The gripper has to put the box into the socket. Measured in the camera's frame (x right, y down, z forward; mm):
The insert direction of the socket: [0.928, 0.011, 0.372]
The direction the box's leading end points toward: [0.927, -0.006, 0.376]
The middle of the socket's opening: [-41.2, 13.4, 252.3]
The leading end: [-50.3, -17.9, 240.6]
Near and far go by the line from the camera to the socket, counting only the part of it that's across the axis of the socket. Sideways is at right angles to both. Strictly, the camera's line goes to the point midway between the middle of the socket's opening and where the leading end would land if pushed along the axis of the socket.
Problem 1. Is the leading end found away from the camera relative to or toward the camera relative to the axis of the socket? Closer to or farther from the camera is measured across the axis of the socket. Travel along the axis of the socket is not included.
Toward

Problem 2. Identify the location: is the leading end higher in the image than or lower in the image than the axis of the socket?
Higher

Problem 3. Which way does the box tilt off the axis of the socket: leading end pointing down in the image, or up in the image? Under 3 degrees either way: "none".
none
